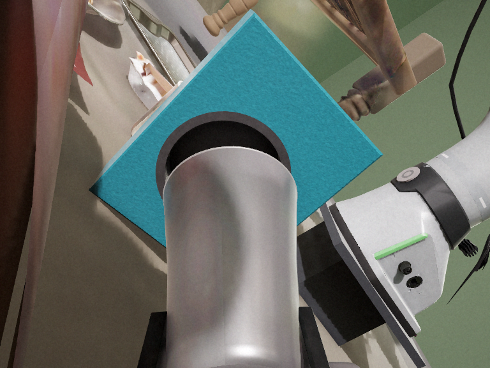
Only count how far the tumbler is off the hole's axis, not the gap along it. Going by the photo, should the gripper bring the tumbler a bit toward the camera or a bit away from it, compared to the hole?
A bit away from the camera, 3.4 mm.
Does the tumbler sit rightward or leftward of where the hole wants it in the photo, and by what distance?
Rightward, 4.1 mm
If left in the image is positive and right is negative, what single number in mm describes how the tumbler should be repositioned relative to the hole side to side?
+4.1 mm
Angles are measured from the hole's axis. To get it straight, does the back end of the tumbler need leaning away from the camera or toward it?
Toward the camera
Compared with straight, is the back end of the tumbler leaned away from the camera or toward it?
Away from the camera
